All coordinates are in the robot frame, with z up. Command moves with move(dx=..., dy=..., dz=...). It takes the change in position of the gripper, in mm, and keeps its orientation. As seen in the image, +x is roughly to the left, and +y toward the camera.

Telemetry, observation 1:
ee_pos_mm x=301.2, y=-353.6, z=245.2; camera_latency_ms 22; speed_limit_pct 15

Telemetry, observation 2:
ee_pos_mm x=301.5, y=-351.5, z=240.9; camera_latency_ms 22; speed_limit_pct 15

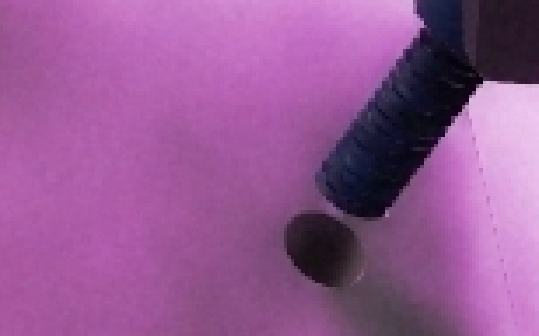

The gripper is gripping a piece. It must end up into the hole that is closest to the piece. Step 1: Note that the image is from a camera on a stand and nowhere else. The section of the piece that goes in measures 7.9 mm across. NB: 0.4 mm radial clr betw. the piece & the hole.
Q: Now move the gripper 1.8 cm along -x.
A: move(dx=-18.0, dy=0.0, dz=0.0)
